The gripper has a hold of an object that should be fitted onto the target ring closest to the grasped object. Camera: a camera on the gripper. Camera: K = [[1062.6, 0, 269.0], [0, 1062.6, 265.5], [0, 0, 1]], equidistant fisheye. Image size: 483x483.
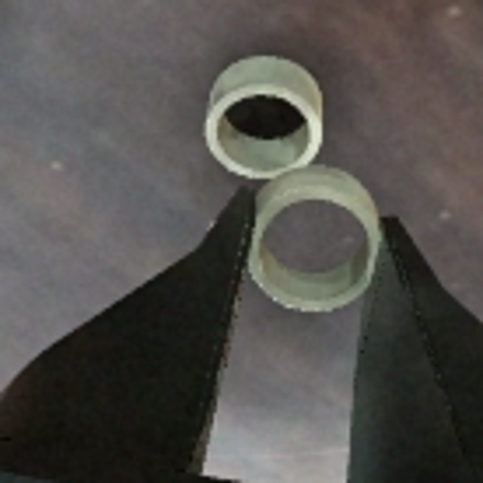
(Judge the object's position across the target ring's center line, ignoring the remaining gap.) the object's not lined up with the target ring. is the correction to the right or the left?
to the left
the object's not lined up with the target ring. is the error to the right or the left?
to the right
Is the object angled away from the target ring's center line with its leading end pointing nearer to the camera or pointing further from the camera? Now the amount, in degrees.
further, 18°
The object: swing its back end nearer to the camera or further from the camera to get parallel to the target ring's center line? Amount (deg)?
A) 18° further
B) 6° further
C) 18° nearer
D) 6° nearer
A
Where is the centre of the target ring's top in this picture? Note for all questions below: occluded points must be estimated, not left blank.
[263, 133]
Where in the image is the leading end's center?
[313, 225]
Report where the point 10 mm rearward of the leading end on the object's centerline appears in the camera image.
[314, 250]
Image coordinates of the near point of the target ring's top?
[265, 84]
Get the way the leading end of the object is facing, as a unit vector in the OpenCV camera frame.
[0.02, -0.41, 0.91]
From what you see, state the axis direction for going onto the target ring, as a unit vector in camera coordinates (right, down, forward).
[0.04, -0.68, 0.73]
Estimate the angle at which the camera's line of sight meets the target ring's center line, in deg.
36°
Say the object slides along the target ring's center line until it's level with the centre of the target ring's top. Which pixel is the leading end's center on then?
[314, 135]
